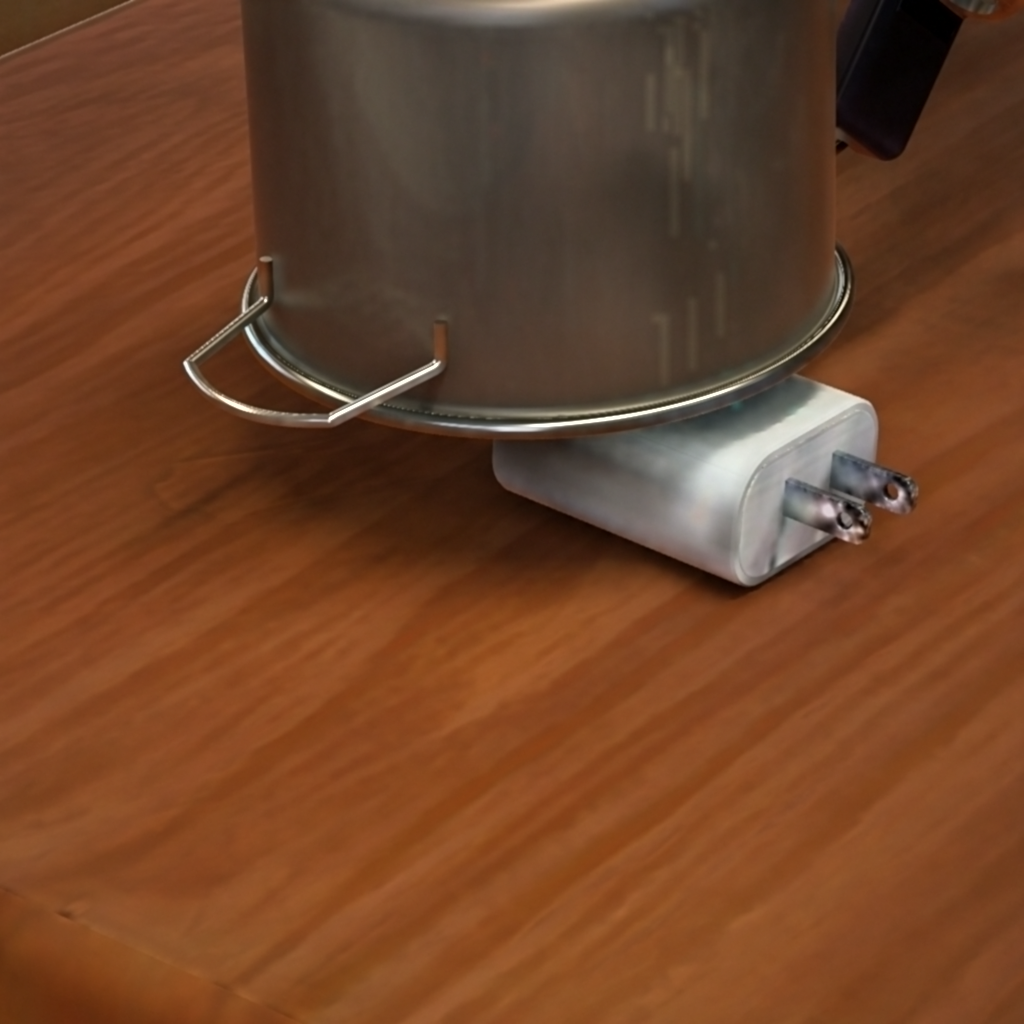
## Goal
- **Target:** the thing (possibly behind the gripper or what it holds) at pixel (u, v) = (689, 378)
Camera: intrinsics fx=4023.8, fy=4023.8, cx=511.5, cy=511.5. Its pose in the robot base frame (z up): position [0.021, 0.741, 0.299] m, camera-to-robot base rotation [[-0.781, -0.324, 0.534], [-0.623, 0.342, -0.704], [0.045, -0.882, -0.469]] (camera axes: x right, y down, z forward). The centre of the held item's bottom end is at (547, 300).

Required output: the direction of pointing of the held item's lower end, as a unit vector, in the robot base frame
[-0.06, -0.06, -1.00]

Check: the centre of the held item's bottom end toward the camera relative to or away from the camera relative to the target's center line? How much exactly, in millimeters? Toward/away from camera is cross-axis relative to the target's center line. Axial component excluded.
Away, 12.7 mm

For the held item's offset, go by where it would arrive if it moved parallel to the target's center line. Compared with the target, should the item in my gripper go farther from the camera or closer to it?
It should go closer to the camera.

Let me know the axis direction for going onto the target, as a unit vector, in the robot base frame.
[0.00, 0.00, -1.00]

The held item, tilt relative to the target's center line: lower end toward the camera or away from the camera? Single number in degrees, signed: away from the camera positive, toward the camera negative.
1

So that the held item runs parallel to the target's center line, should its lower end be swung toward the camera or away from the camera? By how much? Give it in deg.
Toward, 1°

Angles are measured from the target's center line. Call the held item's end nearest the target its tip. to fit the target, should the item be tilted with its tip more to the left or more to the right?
left

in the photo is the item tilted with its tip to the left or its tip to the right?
right

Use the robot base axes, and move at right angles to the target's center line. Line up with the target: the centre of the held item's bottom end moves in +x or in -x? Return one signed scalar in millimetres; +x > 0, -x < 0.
-26.1
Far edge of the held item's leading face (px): (560, 173)
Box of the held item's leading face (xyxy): [239, 176, 854, 442]
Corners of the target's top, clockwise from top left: (509, 362), (625, 303), (870, 394), (758, 459)
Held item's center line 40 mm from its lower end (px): (539, 64)
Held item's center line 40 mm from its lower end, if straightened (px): (560, 64)
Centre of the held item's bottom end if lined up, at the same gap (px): (691, 343)
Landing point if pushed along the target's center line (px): (545, 334)
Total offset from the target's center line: 26.3 mm
